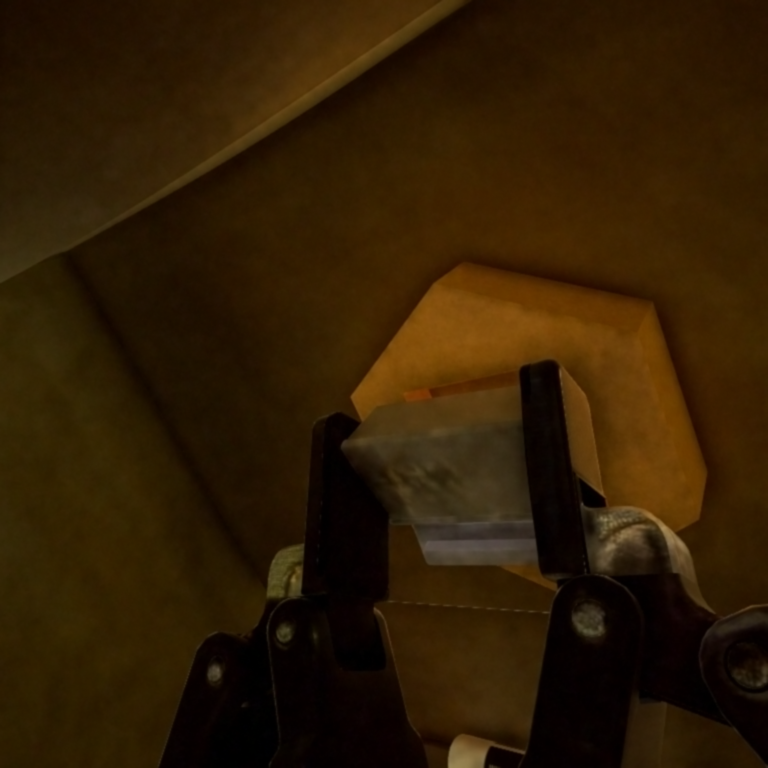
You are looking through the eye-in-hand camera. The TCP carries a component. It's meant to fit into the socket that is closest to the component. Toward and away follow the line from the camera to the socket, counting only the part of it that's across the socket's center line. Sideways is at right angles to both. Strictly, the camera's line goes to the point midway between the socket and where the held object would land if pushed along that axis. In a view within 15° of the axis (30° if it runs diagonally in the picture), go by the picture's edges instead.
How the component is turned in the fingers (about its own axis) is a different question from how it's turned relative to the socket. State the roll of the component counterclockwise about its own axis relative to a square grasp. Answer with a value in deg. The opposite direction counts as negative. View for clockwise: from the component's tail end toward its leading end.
-6

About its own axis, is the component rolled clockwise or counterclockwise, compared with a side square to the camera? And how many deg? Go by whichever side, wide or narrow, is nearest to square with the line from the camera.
36 degrees counterclockwise

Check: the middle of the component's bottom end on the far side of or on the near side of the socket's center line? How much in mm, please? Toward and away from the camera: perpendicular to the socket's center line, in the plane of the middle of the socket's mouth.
5.4 mm to the near side

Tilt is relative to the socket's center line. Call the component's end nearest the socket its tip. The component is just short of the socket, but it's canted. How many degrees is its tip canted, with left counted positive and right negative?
+6°

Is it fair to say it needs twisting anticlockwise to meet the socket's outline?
Yes

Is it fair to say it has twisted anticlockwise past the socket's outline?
No

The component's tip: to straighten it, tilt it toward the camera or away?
Toward, by 5°.

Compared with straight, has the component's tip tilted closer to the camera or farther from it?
Farther from the camera.
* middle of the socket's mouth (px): [502, 451]
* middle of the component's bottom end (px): [483, 472]
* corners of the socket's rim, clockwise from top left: [402, 393], [554, 360], [613, 516], [461, 522]
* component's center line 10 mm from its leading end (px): [472, 497]
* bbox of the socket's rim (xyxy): [402, 360, 613, 522]
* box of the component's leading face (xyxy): [374, 378, 598, 546]
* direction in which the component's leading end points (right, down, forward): [0.39, -0.43, 0.82]
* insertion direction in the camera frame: [0.50, -0.44, 0.75]
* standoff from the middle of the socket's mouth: 16.8 mm
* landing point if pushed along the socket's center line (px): [508, 436]
